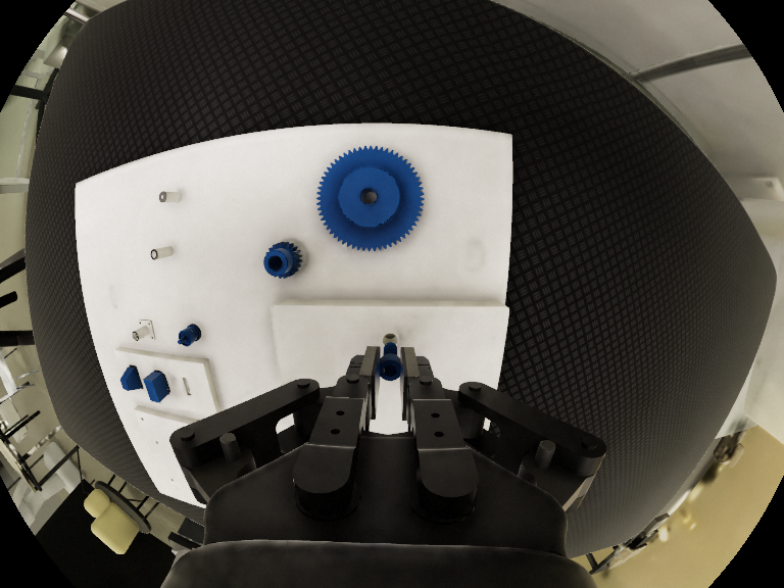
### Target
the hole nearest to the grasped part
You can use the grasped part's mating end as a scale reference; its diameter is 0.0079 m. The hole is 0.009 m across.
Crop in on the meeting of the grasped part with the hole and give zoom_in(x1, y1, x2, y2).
zoom_in(330, 300, 440, 410)
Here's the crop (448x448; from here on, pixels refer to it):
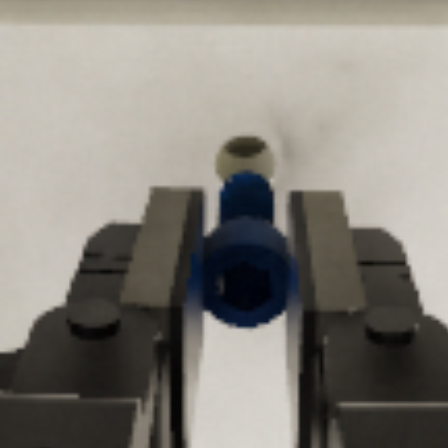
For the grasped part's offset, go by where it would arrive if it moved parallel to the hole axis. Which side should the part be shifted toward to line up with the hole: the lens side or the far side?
the lens side
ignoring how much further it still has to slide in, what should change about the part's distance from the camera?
make it closer
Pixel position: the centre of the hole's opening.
(245, 164)
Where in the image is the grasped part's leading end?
(246, 194)
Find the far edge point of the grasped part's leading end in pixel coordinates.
(247, 219)
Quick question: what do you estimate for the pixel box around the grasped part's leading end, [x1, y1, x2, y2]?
[219, 170, 273, 219]
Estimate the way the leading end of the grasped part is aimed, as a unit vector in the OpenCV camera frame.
[0.00, -0.25, 0.97]
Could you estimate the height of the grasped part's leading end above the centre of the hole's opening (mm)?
8
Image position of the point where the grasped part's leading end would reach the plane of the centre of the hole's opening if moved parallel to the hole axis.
(245, 174)
